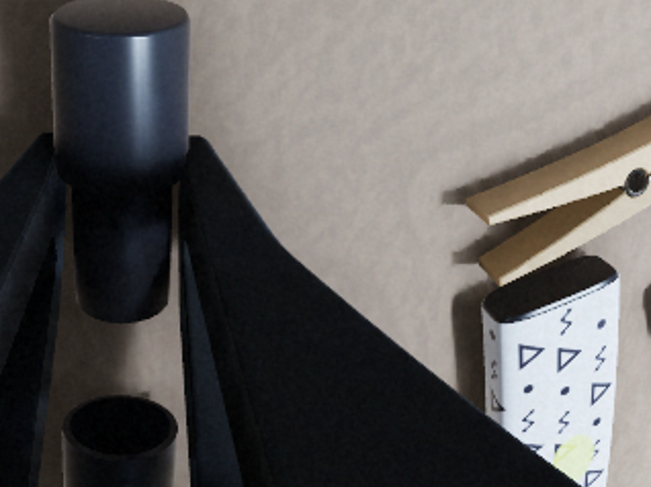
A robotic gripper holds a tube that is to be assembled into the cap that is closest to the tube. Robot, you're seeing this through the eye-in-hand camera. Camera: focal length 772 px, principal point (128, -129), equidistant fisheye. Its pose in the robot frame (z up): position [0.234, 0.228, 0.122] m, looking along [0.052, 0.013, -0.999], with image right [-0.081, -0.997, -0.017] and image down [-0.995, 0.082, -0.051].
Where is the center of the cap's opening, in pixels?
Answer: (120, 425)
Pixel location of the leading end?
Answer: (122, 295)
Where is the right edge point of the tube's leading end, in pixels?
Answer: (170, 294)
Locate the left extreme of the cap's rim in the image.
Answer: (69, 423)
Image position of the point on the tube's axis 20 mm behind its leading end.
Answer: (121, 178)
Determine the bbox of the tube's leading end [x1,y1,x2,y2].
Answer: [75, 269, 170, 323]
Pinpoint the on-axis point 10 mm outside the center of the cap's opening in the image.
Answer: (121, 375)
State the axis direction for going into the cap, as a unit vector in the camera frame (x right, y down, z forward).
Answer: [-0.02, 1.00, -0.05]
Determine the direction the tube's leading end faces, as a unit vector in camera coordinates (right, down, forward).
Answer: [0.00, 0.99, 0.10]
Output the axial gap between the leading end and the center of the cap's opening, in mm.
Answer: 23.5
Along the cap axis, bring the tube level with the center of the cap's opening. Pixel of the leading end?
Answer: (119, 418)
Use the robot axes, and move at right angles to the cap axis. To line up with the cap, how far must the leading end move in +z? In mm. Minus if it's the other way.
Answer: 1.9
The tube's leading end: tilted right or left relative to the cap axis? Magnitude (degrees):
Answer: 1° right
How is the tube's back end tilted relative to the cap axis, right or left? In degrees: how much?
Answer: 1° left
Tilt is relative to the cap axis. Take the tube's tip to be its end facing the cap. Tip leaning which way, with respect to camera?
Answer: Away from the camera.
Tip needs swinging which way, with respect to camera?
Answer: Toward the camera.
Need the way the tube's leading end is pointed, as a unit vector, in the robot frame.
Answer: [-0.99, 0.08, -0.15]
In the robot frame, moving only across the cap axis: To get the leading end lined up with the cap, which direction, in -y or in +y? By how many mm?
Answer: 0.1 mm -y
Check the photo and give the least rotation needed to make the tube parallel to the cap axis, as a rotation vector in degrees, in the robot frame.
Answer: [1, 9, -1]
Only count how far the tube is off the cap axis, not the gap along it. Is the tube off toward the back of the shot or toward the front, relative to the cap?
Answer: Toward the back
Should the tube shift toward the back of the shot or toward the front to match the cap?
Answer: Toward the front
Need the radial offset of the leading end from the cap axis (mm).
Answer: 1.9
